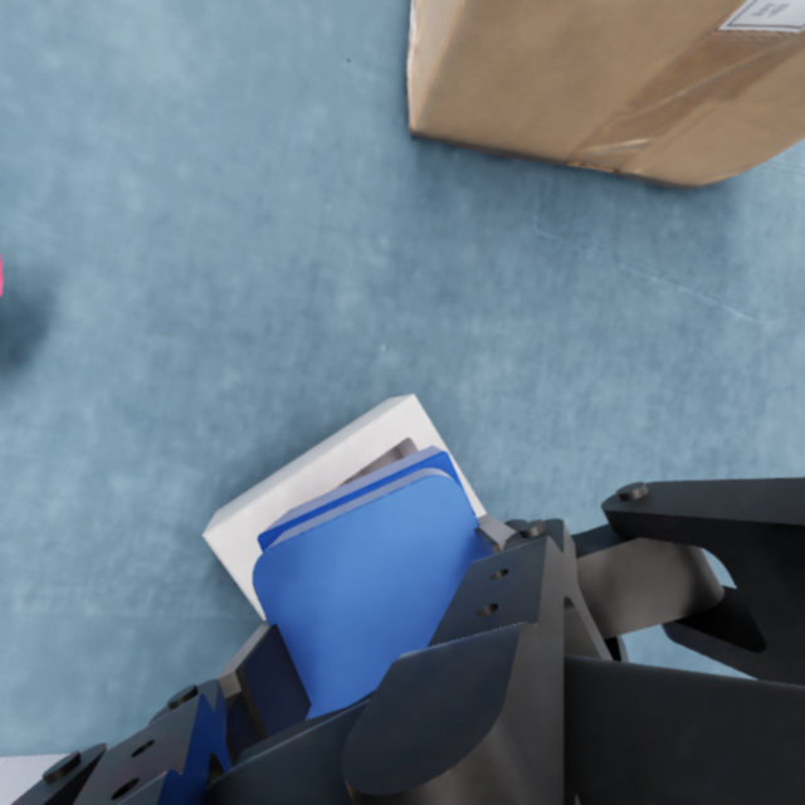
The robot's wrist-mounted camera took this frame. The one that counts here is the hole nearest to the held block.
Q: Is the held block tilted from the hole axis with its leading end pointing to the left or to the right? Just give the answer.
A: Right
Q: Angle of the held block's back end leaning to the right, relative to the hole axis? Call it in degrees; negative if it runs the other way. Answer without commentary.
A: -16
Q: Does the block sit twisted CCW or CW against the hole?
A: It sits twisted 9° CW.
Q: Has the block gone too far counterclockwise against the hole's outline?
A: No
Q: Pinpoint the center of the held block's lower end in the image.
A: (393, 552)
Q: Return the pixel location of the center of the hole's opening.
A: (388, 542)
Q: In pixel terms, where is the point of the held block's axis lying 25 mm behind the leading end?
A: (394, 574)
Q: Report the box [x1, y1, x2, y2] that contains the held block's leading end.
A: [286, 443, 501, 664]
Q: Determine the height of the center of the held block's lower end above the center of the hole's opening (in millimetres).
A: 14
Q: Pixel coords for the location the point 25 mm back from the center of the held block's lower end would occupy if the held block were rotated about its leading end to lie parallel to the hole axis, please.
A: (414, 574)
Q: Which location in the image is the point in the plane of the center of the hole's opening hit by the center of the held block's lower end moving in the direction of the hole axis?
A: (384, 542)
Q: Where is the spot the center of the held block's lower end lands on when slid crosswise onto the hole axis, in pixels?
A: (397, 552)
